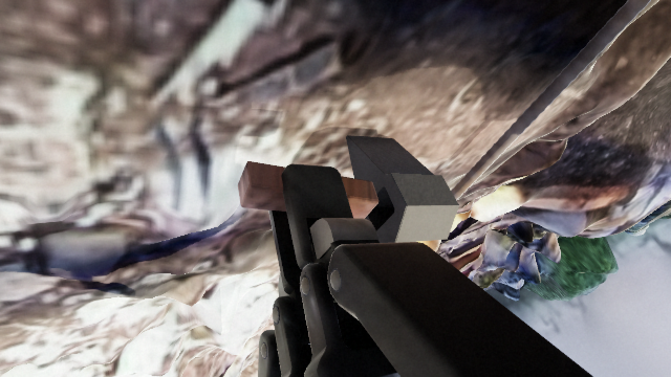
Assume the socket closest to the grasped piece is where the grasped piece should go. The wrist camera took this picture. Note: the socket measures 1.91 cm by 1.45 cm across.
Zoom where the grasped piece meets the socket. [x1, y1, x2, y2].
[160, 7, 530, 377]
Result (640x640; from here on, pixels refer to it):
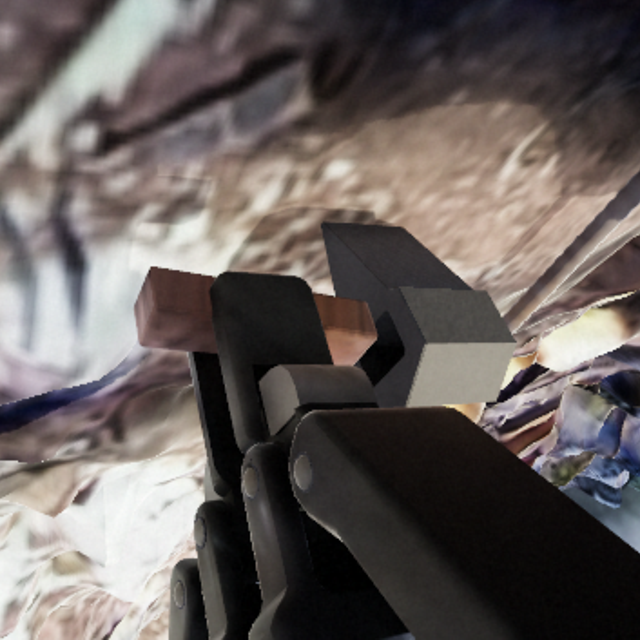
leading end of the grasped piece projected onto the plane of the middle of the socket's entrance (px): (432, 336)
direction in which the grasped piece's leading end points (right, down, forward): [0.87, 0.11, 0.47]
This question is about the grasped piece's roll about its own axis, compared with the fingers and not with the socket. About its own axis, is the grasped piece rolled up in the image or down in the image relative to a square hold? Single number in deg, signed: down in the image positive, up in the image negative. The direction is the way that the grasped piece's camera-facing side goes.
-0.4
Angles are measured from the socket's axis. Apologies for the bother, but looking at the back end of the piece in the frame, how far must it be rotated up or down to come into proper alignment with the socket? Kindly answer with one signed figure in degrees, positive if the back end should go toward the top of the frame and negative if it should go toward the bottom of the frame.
-5.8°
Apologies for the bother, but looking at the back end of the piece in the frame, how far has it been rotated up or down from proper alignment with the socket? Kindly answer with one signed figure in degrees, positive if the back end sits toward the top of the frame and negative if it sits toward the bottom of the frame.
+5.8°
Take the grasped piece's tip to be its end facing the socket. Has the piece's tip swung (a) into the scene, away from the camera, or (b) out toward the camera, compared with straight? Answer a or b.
b
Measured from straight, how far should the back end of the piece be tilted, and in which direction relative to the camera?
4.3°, toward the camera
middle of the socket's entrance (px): (379, 349)
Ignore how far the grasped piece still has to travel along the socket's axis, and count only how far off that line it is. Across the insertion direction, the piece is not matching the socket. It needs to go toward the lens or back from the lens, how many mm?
Back from the lens, 21 mm.
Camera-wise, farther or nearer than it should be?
Nearer
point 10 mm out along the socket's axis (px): (350, 350)
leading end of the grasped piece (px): (360, 336)
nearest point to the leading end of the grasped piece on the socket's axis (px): (310, 350)
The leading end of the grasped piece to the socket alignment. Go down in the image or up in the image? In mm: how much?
3 mm down
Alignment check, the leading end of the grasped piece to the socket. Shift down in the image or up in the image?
down
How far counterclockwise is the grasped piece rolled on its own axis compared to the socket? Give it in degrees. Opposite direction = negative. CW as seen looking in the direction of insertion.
-2.5
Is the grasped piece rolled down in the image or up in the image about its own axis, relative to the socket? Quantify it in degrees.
2.5° down
